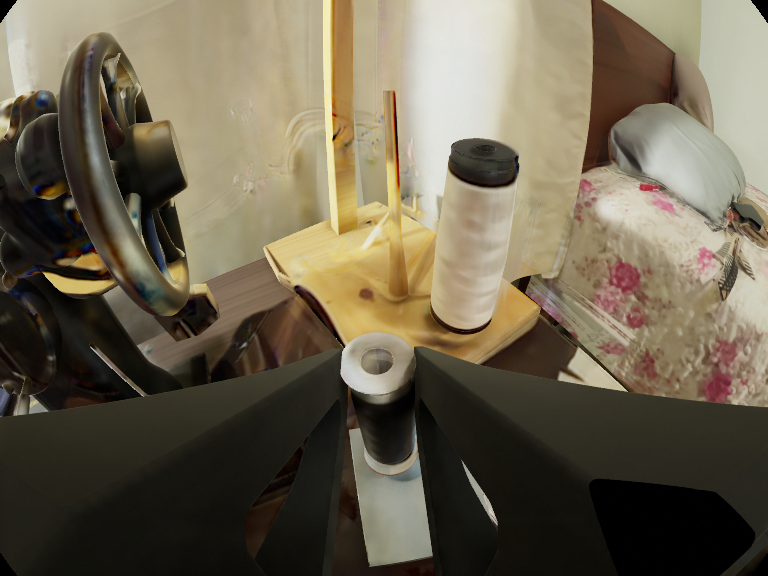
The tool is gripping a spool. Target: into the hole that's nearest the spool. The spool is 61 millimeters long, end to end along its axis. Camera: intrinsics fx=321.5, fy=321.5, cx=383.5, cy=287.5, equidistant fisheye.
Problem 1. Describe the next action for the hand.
Move the spool 5 mm to the right and 3 mm further from the camera. Then guide it straight in.
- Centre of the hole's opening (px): [403, 456]
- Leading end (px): [390, 453]
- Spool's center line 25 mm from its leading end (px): [385, 427]
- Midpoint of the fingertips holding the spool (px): [379, 370]
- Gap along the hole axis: 14 mm
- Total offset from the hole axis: 6 mm
